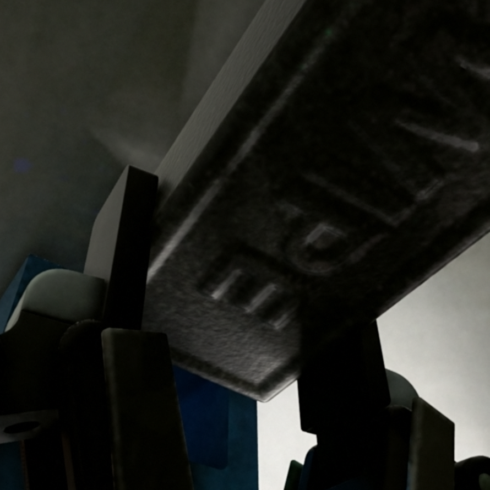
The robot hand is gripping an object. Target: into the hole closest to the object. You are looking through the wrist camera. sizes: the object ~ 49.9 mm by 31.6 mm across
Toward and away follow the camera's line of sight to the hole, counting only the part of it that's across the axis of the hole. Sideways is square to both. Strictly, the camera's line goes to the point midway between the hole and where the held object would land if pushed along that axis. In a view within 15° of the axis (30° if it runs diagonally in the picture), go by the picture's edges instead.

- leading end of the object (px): (186, 319)
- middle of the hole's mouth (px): (146, 383)
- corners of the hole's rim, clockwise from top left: (68, 297), (229, 358), (227, 472), (37, 415)
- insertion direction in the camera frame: [-0.54, 0.57, 0.62]
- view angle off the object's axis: 43°
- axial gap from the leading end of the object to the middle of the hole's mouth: 1.86 cm
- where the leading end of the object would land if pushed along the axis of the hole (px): (151, 351)

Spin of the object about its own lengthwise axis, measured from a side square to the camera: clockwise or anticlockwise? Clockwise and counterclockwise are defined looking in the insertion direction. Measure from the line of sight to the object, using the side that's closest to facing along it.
anticlockwise

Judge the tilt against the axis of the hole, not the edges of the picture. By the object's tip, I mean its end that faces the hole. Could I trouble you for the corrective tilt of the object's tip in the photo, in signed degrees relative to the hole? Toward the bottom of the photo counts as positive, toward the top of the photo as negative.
-4°

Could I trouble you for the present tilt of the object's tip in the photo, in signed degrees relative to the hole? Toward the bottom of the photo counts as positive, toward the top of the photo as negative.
+4°

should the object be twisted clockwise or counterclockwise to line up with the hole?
counterclockwise

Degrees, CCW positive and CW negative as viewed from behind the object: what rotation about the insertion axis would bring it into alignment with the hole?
6°

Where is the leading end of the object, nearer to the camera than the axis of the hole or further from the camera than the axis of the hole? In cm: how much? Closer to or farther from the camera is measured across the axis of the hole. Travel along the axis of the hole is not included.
further, 0.81 cm

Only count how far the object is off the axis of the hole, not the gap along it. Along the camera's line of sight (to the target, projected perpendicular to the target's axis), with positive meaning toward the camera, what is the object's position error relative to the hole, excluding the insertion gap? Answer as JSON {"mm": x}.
{"mm": -8.1}

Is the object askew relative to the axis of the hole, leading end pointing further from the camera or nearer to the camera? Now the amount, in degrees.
further, 1°

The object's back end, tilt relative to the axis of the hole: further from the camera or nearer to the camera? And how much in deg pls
nearer, 1°
